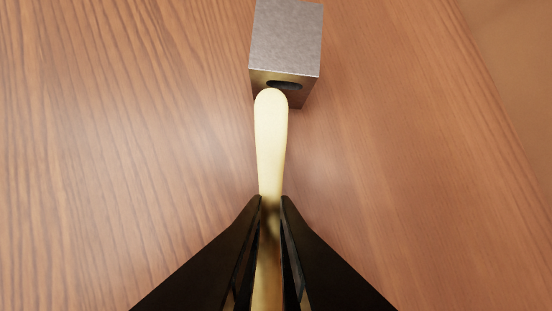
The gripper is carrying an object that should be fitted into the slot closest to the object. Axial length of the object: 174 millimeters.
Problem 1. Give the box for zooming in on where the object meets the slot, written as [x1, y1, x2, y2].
[180, 50, 380, 250]
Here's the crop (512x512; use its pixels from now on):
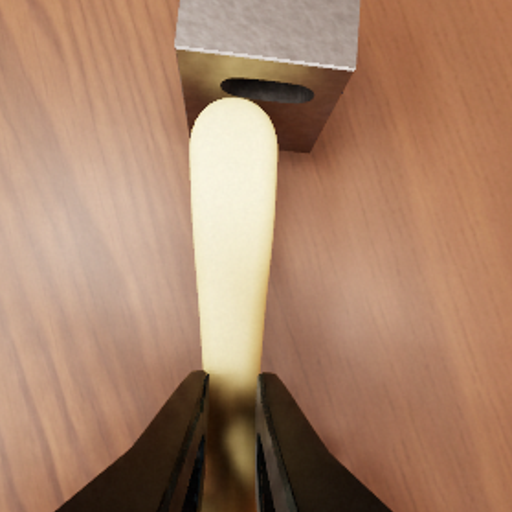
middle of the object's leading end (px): (233, 99)
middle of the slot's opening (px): (267, 91)
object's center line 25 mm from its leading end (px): (233, 193)
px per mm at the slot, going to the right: 4.0
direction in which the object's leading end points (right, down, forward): [0.00, -0.99, 0.12]
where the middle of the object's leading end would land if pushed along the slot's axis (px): (233, 99)
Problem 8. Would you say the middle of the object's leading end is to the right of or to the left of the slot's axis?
left
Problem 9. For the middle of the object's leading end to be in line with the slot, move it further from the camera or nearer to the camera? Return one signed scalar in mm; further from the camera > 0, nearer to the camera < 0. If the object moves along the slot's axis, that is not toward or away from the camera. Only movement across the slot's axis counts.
-5.6
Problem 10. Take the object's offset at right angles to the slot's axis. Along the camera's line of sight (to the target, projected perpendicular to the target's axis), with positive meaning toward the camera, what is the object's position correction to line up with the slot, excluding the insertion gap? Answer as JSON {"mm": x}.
{"mm": 5.6}
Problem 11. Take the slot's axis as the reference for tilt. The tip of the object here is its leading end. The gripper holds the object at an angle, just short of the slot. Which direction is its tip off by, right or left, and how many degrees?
Left, 5 degrees
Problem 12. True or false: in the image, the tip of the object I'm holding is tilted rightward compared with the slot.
False
